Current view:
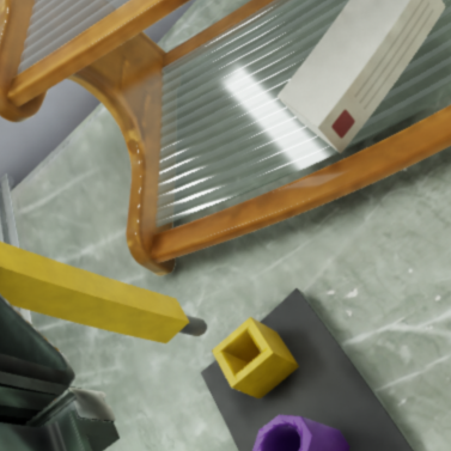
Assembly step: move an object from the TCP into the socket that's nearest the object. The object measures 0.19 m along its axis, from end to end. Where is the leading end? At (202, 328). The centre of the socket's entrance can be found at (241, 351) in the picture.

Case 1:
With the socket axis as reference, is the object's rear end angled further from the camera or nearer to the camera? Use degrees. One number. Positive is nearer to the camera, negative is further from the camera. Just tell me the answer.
2
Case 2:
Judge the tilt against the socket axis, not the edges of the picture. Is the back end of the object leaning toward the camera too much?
Yes
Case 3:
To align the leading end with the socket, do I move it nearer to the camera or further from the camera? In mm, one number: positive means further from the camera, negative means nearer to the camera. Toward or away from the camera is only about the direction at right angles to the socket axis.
4
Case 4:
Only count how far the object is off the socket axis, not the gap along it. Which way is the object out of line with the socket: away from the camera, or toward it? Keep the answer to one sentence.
It is out of line toward the camera.
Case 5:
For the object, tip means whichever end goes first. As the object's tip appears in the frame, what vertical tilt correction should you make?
Tip tilted down
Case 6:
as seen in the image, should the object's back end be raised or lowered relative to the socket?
it should be raised.
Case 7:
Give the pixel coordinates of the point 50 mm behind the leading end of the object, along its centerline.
(126, 309)
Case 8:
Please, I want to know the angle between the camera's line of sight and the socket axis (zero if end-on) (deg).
35°
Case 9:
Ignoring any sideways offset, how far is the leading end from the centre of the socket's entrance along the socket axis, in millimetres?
42 mm
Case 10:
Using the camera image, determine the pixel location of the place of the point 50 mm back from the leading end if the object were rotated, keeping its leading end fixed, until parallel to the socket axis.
(132, 290)
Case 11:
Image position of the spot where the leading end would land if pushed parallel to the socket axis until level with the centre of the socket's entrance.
(248, 352)
